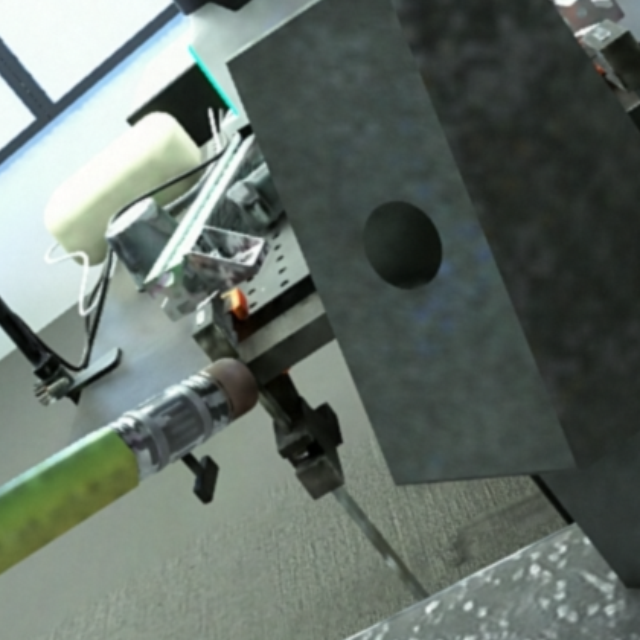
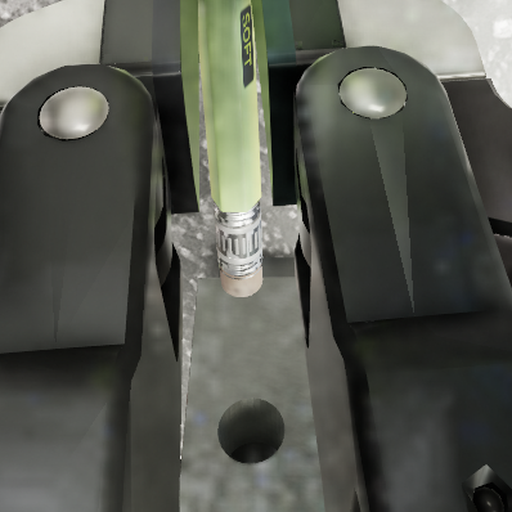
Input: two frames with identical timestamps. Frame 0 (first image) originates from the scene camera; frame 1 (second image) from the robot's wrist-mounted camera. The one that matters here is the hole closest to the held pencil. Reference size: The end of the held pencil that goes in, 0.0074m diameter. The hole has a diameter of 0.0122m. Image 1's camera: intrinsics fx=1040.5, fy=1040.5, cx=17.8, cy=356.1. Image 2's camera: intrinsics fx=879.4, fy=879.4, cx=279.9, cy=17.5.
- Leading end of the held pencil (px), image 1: (238, 382)
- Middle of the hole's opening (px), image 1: (401, 245)
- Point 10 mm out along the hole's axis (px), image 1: (352, 267)
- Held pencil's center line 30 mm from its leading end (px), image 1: (40, 505)
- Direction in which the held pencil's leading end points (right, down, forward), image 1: [0.78, -0.40, 0.48]
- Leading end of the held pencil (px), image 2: (241, 282)
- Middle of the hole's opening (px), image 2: (251, 429)
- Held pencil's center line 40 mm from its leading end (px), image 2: (229, 88)
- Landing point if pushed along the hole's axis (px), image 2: (250, 394)
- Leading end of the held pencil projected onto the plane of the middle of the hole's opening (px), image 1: (422, 292)
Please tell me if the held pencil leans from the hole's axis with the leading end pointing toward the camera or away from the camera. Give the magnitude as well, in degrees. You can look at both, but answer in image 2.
Toward, 4°
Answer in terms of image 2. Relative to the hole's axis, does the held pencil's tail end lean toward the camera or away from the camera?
Away
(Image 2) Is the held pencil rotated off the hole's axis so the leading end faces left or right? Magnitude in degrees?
Left, 1°
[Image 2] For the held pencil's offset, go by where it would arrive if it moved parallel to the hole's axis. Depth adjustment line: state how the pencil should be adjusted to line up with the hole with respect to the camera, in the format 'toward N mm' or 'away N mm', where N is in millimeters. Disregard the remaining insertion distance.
toward 6.8 mm
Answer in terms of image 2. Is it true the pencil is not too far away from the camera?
No
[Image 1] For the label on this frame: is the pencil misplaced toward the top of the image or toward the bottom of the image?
Bottom
